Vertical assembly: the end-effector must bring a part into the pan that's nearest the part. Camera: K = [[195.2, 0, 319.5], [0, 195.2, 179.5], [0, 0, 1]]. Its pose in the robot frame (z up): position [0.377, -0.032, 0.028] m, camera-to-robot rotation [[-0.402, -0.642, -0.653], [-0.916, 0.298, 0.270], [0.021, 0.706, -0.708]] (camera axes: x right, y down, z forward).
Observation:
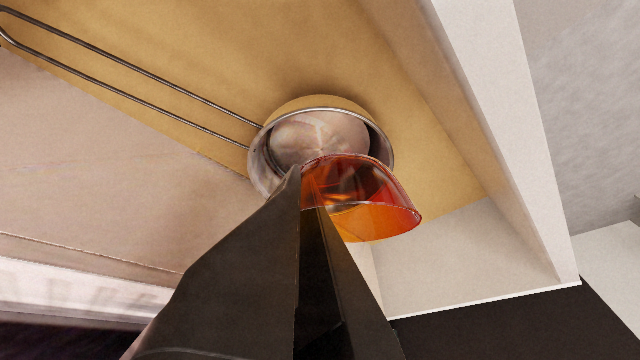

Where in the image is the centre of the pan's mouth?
(320,176)
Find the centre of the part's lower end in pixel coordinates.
(339,175)
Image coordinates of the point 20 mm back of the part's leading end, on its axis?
(341,205)
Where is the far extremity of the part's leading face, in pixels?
(339,192)
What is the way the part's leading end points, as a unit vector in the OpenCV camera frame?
[-0.02, -0.88, 0.48]
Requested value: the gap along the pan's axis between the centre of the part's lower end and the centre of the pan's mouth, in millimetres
10.3
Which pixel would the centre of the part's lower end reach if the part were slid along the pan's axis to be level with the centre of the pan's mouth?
(337,164)
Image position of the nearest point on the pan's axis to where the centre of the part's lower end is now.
(321,187)
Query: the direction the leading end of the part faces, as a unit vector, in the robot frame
[0.26, -0.11, -0.96]
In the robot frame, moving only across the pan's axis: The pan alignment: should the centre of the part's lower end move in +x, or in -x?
-x
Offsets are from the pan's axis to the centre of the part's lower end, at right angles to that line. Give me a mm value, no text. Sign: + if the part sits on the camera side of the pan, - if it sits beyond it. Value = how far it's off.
9.4
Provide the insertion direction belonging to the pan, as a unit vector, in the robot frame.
[0.00, 0.00, -1.00]
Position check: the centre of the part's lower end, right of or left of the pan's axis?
Right
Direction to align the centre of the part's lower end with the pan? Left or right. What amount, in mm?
12.0 mm left
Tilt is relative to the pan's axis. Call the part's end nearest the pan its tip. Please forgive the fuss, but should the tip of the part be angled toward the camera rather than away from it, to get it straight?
No
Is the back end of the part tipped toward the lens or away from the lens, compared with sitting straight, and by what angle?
Away from the lens, 16°
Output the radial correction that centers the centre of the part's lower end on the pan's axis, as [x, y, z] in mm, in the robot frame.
[-5.2, 14.3, 0.0]
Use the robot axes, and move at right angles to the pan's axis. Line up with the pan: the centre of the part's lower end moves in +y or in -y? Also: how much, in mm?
14.3 mm +y
